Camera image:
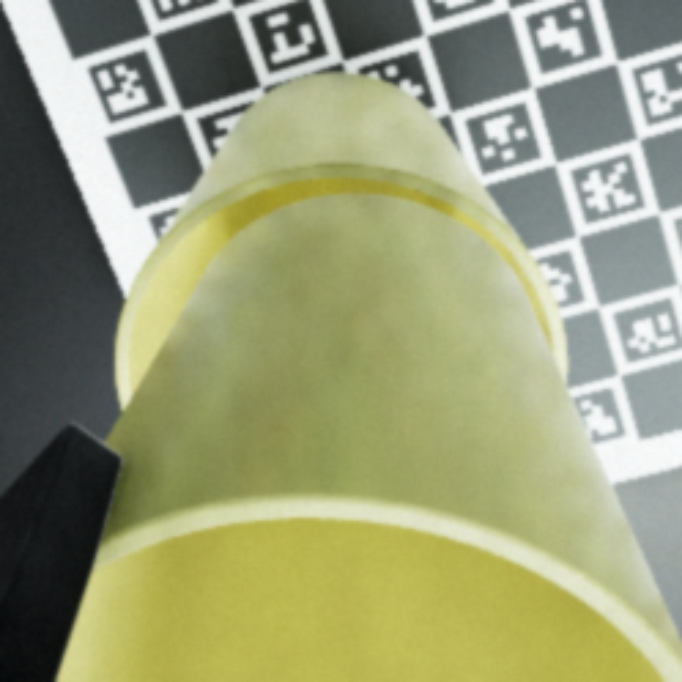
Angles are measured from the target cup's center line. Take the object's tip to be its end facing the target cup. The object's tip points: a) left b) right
b
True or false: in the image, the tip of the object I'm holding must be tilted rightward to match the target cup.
False
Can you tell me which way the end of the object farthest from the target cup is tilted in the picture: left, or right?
Left
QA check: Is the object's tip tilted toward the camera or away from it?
The tip is tilted 2.9° toward the camera.
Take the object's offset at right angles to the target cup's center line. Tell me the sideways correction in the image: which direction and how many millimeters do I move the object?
Left, 4 mm
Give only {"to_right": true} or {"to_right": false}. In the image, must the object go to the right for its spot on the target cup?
{"to_right": false}
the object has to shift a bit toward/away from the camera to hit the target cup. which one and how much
away, 9 mm
